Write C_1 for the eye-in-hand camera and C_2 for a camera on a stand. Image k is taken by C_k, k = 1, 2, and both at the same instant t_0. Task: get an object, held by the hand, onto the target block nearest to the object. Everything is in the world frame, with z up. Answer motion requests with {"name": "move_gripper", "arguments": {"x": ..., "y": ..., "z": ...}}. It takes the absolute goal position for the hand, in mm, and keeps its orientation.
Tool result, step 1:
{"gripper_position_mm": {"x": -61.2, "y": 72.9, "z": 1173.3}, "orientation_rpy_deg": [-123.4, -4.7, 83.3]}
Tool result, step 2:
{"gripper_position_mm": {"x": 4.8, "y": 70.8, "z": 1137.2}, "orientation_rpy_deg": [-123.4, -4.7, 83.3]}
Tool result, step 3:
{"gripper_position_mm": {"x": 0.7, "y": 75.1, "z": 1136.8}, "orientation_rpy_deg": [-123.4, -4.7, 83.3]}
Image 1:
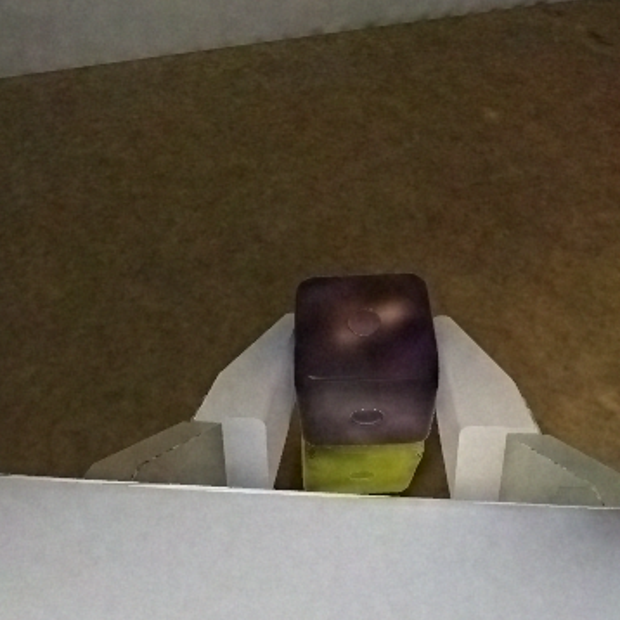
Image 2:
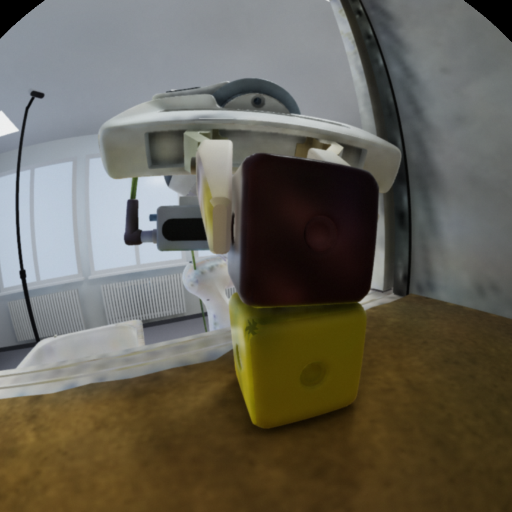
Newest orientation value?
[-123.4, -4.7, 83.3]
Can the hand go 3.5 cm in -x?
{"name": "move_gripper", "arguments": {"x": -34.3, "y": 75.1, "z": 1136.8}}
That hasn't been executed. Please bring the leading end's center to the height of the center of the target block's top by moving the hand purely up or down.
{"name": "move_gripper", "arguments": {"x": 0.7, "y": 75.1, "z": 1134.5}}
